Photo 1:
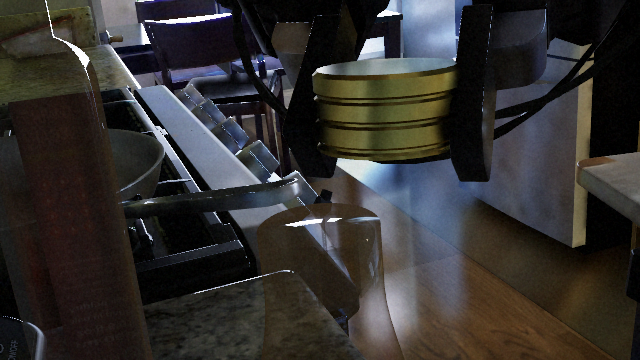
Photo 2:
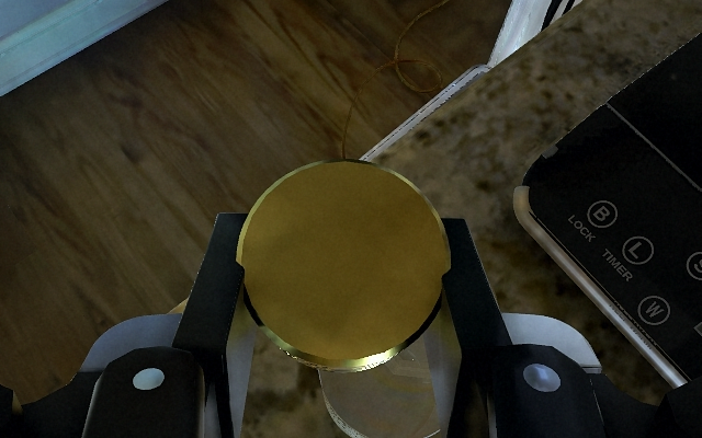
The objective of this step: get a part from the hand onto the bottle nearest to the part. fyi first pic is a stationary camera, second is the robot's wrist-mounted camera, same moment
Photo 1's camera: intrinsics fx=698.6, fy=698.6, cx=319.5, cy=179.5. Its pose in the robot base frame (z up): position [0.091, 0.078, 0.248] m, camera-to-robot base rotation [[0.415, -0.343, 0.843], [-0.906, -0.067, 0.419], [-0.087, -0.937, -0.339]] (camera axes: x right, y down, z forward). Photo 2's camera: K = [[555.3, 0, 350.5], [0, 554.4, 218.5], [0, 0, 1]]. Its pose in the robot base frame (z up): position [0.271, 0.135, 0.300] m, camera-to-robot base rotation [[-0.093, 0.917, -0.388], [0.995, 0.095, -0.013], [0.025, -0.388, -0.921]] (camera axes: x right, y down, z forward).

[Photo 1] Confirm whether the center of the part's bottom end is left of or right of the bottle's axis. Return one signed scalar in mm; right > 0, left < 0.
19.0
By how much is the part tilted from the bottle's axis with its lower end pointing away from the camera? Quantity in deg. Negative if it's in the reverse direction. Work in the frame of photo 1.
-5
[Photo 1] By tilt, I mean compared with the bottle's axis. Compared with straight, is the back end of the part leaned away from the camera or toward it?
Away from the camera
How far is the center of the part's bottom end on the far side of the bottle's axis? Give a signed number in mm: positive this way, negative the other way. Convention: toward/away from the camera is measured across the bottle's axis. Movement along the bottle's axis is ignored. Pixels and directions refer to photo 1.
-6.3
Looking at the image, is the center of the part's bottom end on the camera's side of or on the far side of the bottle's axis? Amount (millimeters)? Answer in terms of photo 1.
6.3 mm to the camera's side
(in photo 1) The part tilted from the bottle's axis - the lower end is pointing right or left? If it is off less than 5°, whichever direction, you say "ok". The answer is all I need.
ok
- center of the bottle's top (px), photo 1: (318, 226)
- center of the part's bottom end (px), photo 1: (389, 143)
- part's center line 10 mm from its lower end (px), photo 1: (387, 102)
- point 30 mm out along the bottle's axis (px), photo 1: (307, 114)
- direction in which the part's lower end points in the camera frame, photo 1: [0.06, 0.96, 0.26]
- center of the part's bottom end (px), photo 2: (342, 279)
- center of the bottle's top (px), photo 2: (428, 308)
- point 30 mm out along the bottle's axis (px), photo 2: (454, 268)
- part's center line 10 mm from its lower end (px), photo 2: (343, 267)
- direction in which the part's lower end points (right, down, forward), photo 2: [-0.03, 0.31, 0.95]
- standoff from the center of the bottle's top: 22.8 mm
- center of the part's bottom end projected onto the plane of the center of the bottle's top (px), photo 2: (341, 308)
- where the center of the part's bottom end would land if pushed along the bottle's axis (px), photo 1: (393, 231)
